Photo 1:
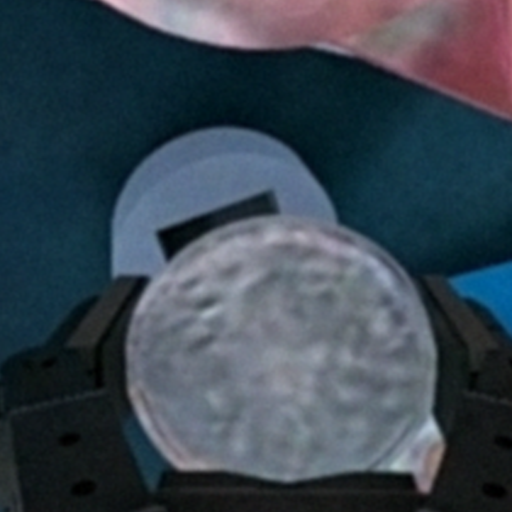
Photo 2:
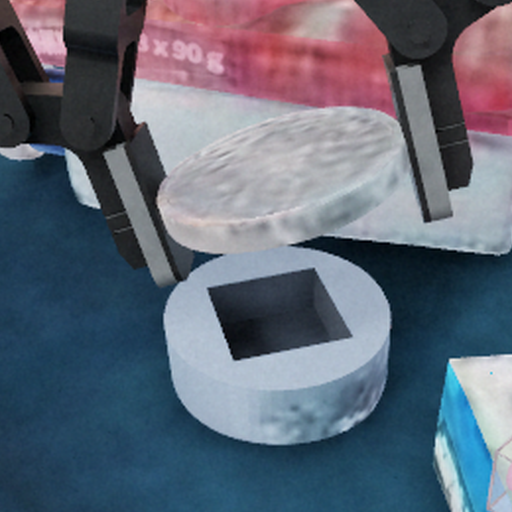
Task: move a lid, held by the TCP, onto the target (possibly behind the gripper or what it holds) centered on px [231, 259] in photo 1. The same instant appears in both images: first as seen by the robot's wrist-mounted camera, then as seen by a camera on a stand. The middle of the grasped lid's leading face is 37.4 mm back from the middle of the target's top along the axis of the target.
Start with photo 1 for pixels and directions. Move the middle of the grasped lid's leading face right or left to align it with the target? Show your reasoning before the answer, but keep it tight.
Leading end at (279, 354), target at (231, 259)
Gap along the axis ≈ 37.4 mm
Pushed straight on, it lands at (241, 256)
Its miss has a component of 10.9 px right
Scale that way ≈ 3.94 px/mm
Offset = 10.9 / 3.94 = 2.8 mm
Final answer: left

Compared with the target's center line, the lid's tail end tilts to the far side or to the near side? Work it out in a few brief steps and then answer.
Leading end at (279, 354)
10 mm back along its center line: (280, 386)
If it were straight, that would be at (293, 389)
The difference has a component of 7.2 px to the near side
At about 4.06 px/mm, that's 7.2 / 4.06 = 1.8 mm
Its tail end leans asin(1.8 / 10) = 10° that way, so its leading end points to the far side
Final answer: near side
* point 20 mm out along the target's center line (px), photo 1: (248, 307)
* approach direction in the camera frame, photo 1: [-0.25, -0.31, 0.92]
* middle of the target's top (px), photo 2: (276, 310)
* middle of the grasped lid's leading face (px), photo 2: (283, 186)
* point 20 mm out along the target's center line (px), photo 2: (274, 248)
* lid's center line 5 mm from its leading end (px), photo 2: (278, 168)
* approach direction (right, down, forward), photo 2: [0.07, 0.84, 0.53]
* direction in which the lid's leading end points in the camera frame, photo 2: [0.31, 0.86, 0.40]
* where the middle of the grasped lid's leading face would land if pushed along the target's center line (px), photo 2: (286, 308)

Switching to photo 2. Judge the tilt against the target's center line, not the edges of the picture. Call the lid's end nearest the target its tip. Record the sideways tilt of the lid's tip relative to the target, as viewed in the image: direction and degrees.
Right, 14°

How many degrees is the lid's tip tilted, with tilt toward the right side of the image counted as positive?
14°
